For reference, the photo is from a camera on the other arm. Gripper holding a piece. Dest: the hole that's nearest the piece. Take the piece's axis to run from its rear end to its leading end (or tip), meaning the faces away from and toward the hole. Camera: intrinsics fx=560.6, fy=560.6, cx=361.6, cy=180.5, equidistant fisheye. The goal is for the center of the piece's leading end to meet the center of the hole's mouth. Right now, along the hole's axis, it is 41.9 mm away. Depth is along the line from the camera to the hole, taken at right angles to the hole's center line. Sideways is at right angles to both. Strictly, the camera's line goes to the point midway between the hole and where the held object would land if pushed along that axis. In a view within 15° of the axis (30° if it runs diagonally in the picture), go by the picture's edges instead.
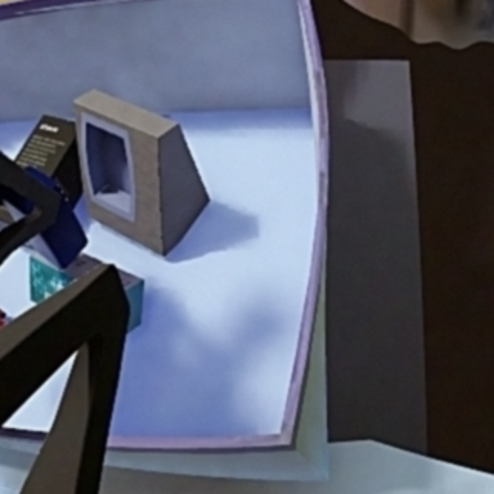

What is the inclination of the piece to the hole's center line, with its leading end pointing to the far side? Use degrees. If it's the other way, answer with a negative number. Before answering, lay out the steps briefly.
Leading end at (60, 204)
10 mm back along its center line: (47, 216)
If it were straight, that would be at (47, 213)
The difference has a component of 2.0 px to the far side
At about 0.83 px/mm, that's 2.0 / 0.83 = 2.4 mm
Its rear end leans asin(2.4 / 10) = 14° that way, so its leading end points to the near side
So: -14
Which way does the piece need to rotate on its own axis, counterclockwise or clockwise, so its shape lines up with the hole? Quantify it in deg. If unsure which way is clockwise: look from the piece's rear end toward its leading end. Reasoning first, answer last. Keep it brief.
Across its leading end, its midline runs from (44, 193) to (77, 215)
Matched to the hole, that would run from (43, 192) to (77, 215)
So it's rolled about 2° counterclockwise
So: 2° clockwise
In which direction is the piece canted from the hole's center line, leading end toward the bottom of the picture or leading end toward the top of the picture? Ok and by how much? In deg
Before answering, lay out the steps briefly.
Leading end at (60, 204)
10 mm back along its center line: (47, 216)
If it were straight, that would be at (47, 213)
The difference has a component of 2.8 px toward the bottom of the picture
At about 1.88 px/mm, that's 2.8 / 1.88 = 1.5 mm
Its rear end leans asin(1.5 / 10) = 9° that way, so its leading end points toward the top of the picture
So: 9° up
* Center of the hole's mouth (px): (107, 168)
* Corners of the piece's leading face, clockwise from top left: (27, 162), (61, 184), (92, 242), (59, 220)
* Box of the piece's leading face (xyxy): [27, 162, 92, 242]
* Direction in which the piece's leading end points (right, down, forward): [0.46, -0.66, 0.60]
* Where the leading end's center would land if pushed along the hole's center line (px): (110, 167)
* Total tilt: 16°
